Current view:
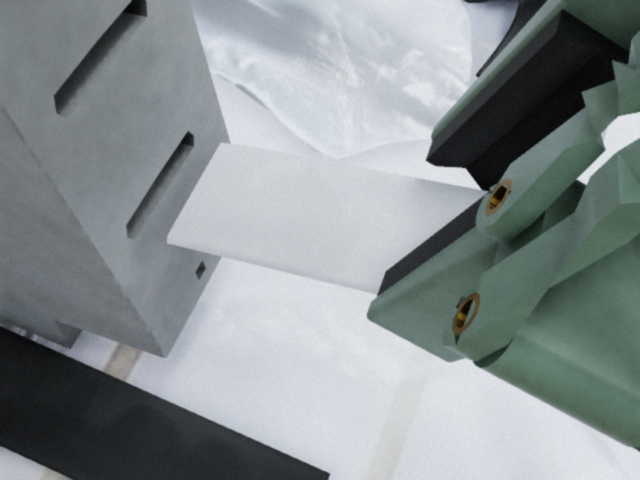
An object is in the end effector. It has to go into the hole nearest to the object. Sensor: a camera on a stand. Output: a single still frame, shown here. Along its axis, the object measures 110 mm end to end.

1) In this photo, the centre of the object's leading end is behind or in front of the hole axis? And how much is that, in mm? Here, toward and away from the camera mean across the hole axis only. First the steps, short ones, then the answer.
Leading end at (196, 190), hole at (161, 183)
Gap along the axis ≈ 11.1 mm
Pushed straight in, it lands at (161, 181)
Its miss has a component of 1.1 px toward the viewer
Scale that way ≈ 1.85 px/mm
Offset = 1.1 / 1.85 = 0.6 mm
=> 0.6 mm in front
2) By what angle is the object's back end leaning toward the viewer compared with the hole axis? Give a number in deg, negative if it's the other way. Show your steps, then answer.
If it were straight, the object would be seen about 63° from end-on
It's seen about 62° from end-on
Its back end leans 63 - 62 = 1° toward the viewer, so its leading end points away from the viewer
=> 1
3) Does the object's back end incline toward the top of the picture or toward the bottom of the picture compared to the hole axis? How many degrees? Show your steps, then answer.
Leading end at (196, 190)
50 mm back along its center line: (372, 227)
If it were straight, that would be at (371, 237)
The difference has a component of 9.0 px toward the top of the picture
At about 4.0 px/mm, that's 9.0 / 4.0 = 2.2 mm
Its back end leans asin(2.2 / 50) = 3° that way, so its leading end points toward the bottom of the picture
=> 3° up
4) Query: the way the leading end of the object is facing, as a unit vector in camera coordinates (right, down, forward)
[-0.93, -0.21, 0.30]
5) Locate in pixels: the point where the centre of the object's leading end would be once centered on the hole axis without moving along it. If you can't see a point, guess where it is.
(197, 192)
